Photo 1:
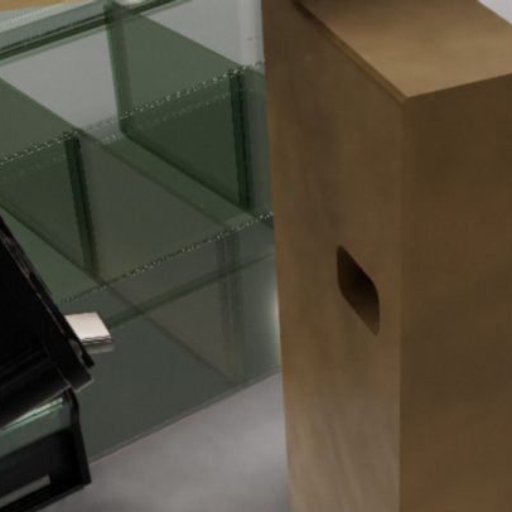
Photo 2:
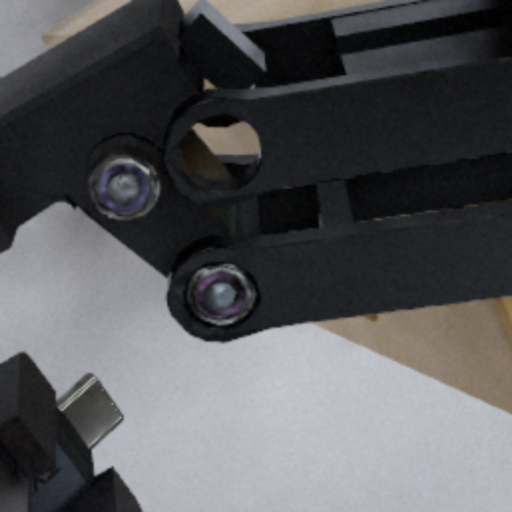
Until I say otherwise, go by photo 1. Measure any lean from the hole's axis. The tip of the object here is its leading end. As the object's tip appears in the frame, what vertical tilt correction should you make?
Tip tilted up
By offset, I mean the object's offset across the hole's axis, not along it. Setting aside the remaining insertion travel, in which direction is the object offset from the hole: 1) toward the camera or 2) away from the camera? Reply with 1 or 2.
2
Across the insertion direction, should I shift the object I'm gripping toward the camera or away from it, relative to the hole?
I should shift it toward the camera.
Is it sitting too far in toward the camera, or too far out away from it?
Too far out away from it
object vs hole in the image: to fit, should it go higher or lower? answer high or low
low
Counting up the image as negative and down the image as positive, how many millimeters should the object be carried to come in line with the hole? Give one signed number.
+3.2 mm
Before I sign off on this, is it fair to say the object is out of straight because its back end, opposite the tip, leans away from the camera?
No
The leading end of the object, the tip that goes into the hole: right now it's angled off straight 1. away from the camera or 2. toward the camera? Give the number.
1
